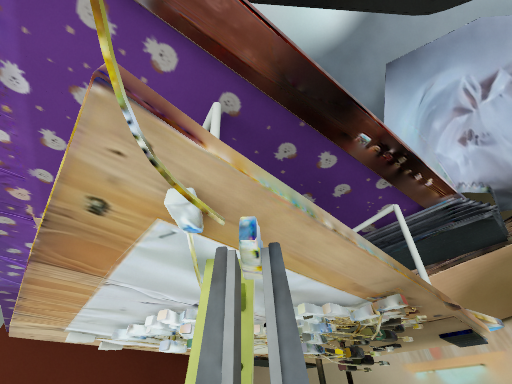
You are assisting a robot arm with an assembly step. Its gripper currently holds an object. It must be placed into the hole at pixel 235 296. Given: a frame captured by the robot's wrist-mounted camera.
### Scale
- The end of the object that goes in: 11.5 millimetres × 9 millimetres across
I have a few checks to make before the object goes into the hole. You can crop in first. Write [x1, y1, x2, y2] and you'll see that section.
[180, 200, 340, 360]
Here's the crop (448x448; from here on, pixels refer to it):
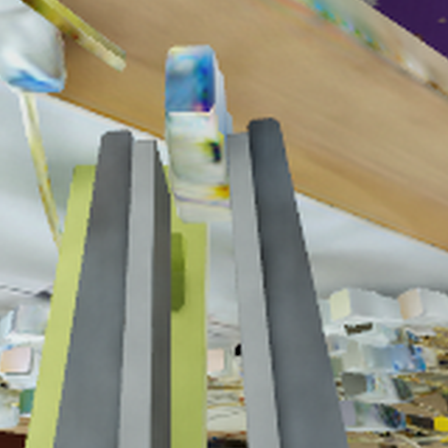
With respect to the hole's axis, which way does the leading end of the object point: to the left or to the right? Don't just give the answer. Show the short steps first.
Leading end at [207, 187]
30 mm back along its center line: [190, 80]
If it were straight, that would be at [204, 77]
The difference has a component of 14.1 px to the left
At about 8.13 px/mm, that's 14.1 / 8.13 = 1.7 mm
Its back end leans asin(1.7 / 30) = 3° that way, so its leading end points to the right
Answer: Right
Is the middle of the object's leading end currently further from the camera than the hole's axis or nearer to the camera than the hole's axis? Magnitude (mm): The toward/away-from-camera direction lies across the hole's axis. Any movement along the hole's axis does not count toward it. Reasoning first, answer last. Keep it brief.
Leading end at [207, 187], hole at [154, 271]
Gap along the axis ≈ 44.2 mm
Pushed straight in, it lands at [210, 283]
Its miss has a component of 22.0 px nearer to the camera
Scale that way ≈ 4.99 px/mm
Offset = 22.0 / 4.99 = 4.4 mm
Answer: 4.4 mm nearer
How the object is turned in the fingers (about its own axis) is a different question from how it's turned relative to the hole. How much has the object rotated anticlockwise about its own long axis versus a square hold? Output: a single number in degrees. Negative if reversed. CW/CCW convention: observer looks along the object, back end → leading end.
-3
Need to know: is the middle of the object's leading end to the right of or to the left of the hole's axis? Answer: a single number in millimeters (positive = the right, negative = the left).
+11.4
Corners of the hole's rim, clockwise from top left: [126, 232], [187, 233], [184, 312], [117, 311]
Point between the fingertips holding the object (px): [196, 165]
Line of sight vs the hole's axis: 20°
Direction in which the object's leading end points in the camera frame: [0.07, 0.68, 0.73]
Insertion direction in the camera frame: [0.01, 0.69, 0.72]
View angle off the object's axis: 25°
